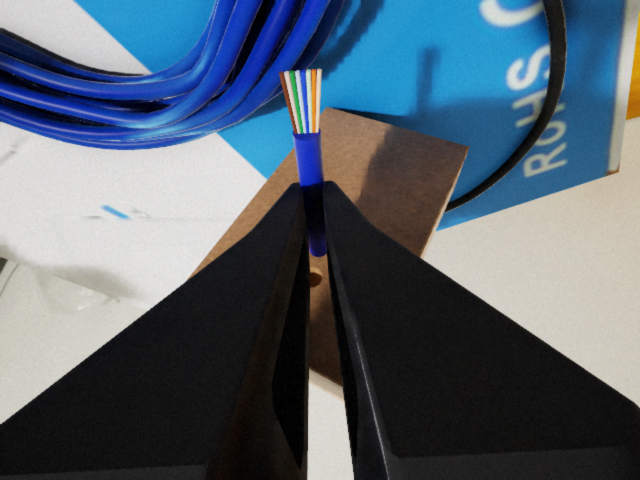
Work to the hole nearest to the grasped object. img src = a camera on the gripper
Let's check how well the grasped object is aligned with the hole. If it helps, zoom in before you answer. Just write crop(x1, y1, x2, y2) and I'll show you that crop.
crop(260, 170, 420, 330)
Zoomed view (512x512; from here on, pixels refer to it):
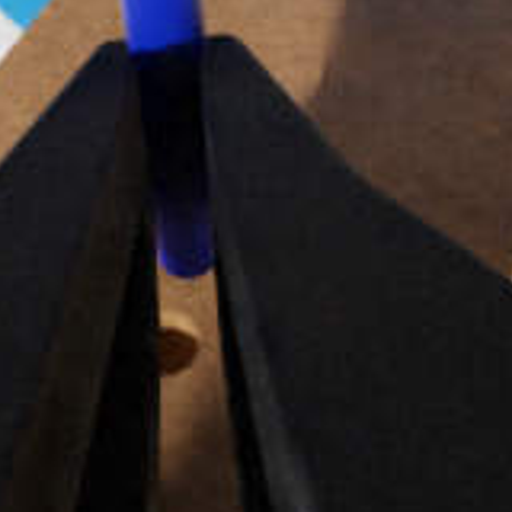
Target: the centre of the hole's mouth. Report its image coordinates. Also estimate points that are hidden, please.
(162, 342)
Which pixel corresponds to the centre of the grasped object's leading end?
(188, 252)
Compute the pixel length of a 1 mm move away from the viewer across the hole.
8.4
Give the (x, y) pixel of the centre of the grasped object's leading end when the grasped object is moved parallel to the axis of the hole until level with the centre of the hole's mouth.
(198, 324)
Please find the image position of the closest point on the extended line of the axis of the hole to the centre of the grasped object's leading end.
(148, 272)
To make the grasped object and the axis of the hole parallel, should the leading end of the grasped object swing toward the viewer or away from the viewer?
Away
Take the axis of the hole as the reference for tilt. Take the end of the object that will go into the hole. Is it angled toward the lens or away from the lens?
Toward the lens
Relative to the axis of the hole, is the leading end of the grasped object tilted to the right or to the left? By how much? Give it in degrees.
1° left
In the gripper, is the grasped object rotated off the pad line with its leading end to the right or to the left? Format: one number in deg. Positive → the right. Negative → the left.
0
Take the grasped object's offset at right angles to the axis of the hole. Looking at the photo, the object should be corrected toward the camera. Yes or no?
Yes
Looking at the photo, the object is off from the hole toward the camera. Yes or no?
No
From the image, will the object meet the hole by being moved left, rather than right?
Yes
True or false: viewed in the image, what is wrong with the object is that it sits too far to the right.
True
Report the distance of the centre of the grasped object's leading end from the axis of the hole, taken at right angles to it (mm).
4
